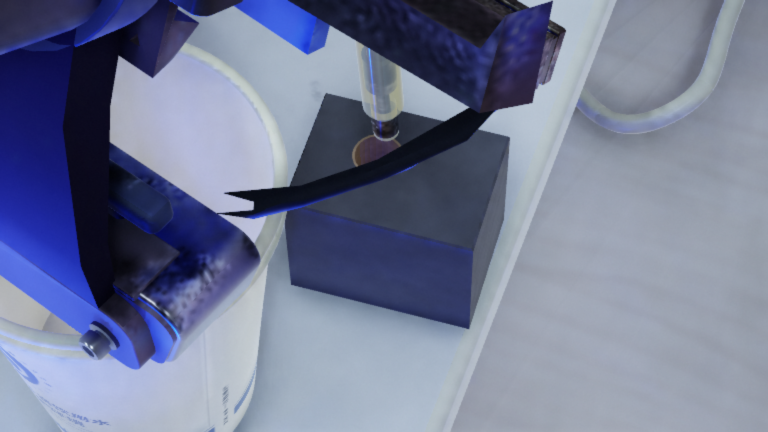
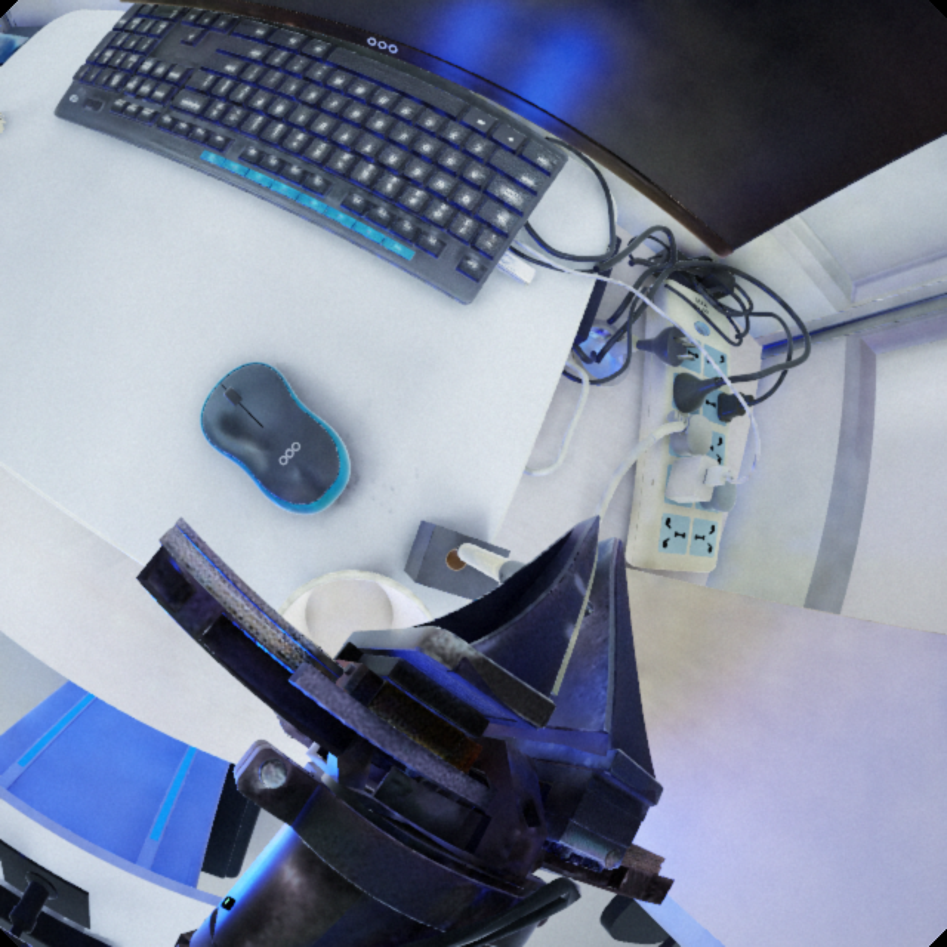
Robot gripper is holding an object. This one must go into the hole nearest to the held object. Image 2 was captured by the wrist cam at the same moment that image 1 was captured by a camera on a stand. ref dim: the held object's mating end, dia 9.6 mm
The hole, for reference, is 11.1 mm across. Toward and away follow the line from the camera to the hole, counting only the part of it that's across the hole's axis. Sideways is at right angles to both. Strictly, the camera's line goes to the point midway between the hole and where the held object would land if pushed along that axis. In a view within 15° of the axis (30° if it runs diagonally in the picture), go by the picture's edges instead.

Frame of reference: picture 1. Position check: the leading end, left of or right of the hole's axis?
Right
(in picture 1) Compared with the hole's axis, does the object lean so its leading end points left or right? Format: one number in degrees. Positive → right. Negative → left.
+3
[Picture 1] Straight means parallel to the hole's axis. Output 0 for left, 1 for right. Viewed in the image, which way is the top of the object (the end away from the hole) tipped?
0
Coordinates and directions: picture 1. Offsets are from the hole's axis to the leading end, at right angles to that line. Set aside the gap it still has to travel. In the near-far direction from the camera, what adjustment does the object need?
Move it nearer the camera.
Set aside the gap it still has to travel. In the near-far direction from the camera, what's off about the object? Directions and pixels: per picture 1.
It's too far from the camera.
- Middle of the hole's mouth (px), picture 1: (378, 155)
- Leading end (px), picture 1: (386, 130)
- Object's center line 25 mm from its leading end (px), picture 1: (379, 67)
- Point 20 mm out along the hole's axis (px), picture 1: (376, 106)
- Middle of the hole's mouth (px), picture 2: (456, 559)
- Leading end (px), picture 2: (461, 549)
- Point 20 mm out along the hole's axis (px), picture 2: (467, 565)
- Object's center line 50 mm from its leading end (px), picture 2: (489, 563)
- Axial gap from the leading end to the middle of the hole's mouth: 2 mm
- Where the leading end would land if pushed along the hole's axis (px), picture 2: (460, 549)
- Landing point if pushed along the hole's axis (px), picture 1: (386, 135)
